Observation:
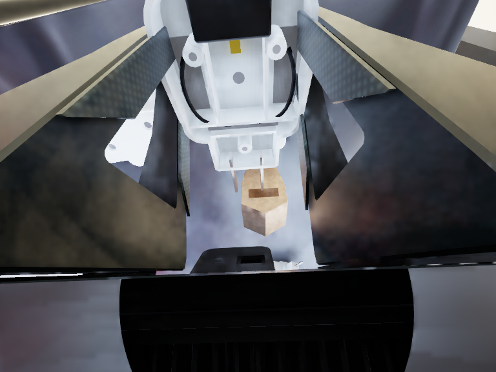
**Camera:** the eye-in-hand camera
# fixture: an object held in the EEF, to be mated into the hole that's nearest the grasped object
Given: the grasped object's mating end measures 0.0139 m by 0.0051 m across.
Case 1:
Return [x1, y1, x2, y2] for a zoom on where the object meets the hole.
[160, 70, 320, 230]
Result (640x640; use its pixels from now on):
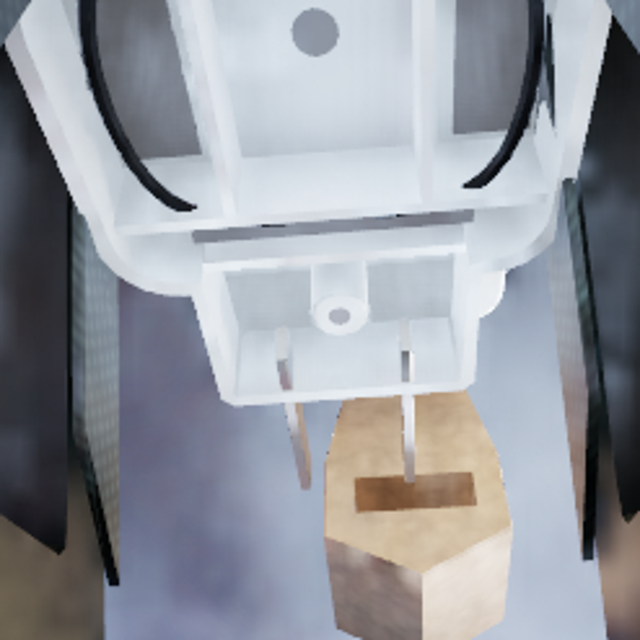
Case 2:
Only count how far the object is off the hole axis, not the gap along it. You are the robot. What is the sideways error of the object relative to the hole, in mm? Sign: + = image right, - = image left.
-6.7 mm
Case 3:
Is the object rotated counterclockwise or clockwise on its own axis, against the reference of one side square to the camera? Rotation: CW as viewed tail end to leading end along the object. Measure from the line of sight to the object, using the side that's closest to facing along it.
Clockwise
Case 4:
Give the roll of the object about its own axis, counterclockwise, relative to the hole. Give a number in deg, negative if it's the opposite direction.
0
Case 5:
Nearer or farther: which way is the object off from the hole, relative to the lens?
Farther
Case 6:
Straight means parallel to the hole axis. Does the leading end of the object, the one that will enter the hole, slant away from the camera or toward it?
away
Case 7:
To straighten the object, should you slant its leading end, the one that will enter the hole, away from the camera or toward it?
toward
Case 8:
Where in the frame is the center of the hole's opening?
[414, 491]
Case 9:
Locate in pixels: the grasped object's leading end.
[357, 471]
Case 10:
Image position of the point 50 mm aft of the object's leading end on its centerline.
[314, 74]
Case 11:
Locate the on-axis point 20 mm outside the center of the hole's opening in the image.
[411, 361]
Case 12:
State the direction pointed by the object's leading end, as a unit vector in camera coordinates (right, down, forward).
[0.07, 0.61, 0.79]
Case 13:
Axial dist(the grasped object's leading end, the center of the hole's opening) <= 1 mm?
Yes
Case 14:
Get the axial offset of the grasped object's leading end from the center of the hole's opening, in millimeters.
1.0 mm
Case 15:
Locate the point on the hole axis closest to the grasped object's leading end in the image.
[414, 486]
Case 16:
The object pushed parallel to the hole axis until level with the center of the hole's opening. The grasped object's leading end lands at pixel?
[357, 476]
